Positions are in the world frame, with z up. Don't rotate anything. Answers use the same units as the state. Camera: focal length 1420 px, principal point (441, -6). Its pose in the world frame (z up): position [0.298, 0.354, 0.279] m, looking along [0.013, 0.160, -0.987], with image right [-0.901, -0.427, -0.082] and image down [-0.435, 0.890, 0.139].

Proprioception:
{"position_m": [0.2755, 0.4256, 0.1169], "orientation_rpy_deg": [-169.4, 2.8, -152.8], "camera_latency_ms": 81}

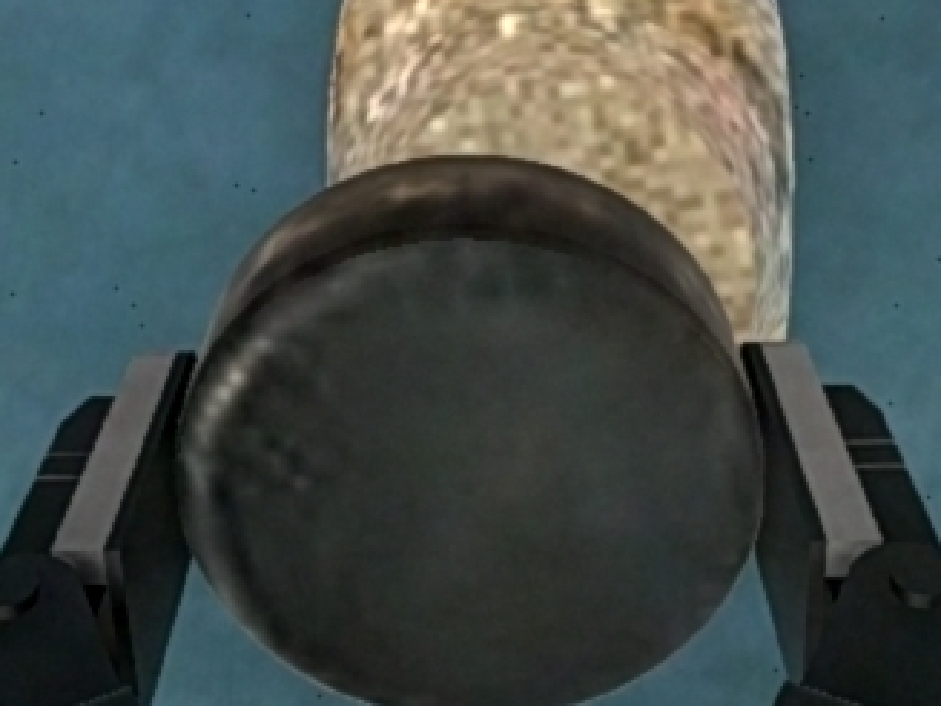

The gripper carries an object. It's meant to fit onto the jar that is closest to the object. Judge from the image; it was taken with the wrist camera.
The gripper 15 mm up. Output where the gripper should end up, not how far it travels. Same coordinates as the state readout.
[0.2755, 0.4256, 0.1319]

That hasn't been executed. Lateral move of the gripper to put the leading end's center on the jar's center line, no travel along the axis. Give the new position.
[0.2693, 0.4143, 0.1169]
